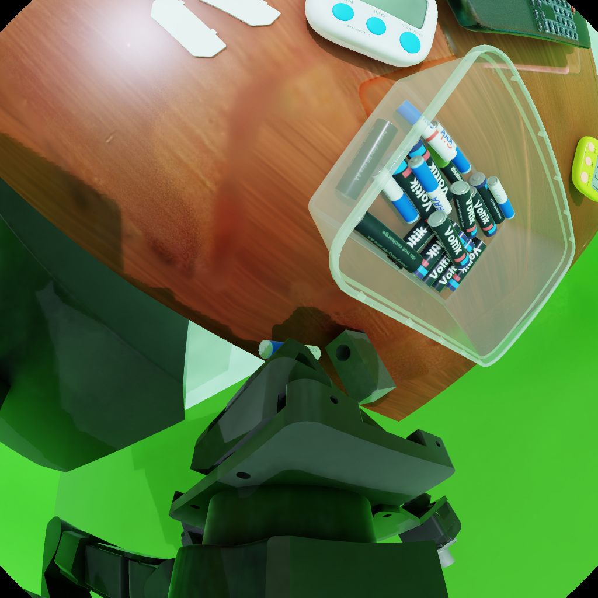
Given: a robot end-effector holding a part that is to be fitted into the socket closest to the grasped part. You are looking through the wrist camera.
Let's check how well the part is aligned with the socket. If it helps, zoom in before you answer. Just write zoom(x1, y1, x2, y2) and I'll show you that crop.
zoom(290, 300, 390, 400)
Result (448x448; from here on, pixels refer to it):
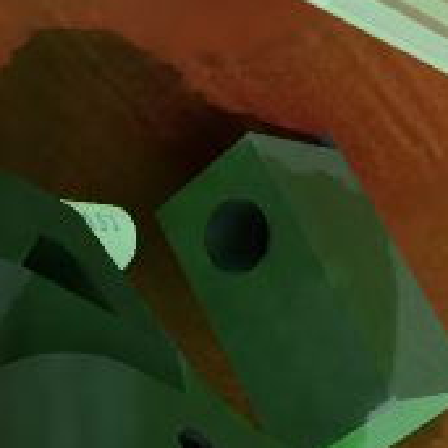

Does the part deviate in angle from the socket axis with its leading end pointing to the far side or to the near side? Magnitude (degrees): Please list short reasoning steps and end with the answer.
Leading end at (111, 240)
10 mm back along its center line: (66, 236)
If it were straight, that would be at (66, 236)
The difference has a component of 0.1 px to the near side
At about 5.21 px/mm, that's 0.1 / 5.21 = 0.0 mm
Its tail end leans asin(0.0 / 10) = 0° that way
Final answer: 0 degrees

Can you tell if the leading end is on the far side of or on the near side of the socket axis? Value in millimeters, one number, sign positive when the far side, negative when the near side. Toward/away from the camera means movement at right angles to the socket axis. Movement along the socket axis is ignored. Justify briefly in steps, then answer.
Leading end at (111, 240), socket at (236, 236)
Gap along the axis ≈ 27.0 mm
Pushed straight in, it lands at (215, 248)
Its miss has a component of 19.4 px to the far side
Scale that way ≈ 4.98 px/mm
Offset = 19.4 / 4.98 = 3.9 mm
Final answer: 3.9
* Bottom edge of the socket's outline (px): (232, 275)
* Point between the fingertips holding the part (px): (8, 224)
